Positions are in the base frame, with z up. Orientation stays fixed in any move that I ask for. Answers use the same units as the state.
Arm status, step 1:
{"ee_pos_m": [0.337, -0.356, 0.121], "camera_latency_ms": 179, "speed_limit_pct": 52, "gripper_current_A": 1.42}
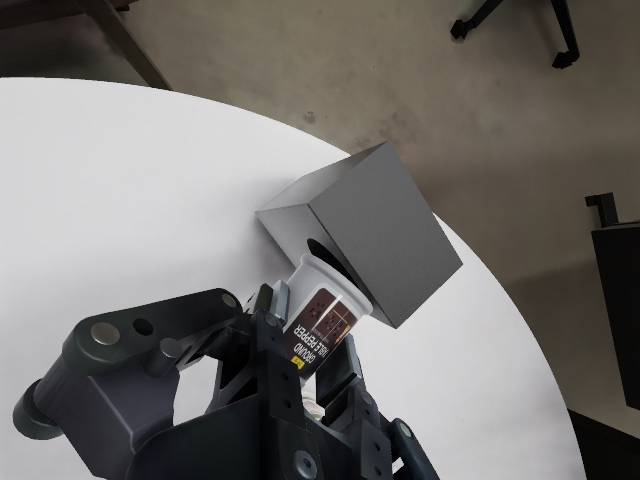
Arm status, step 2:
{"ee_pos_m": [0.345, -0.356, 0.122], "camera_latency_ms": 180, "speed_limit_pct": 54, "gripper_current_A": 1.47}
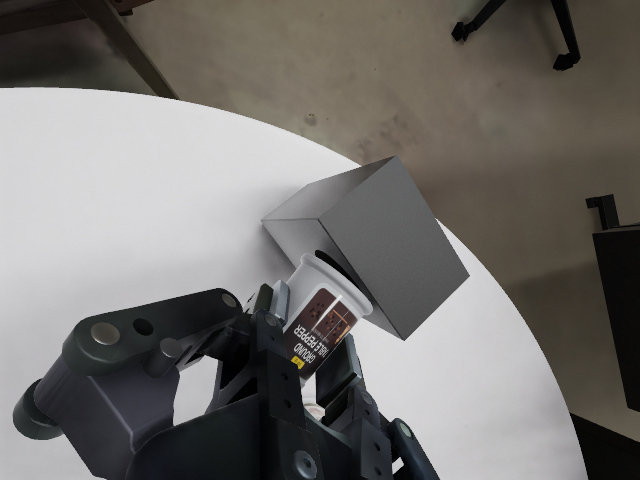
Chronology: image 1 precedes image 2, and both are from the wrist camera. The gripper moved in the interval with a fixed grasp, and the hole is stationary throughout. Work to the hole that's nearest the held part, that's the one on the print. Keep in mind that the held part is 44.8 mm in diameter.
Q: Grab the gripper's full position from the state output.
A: [0.345, -0.356, 0.122]
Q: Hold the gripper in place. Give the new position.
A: [0.345, -0.356, 0.122]
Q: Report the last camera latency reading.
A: 180 ms
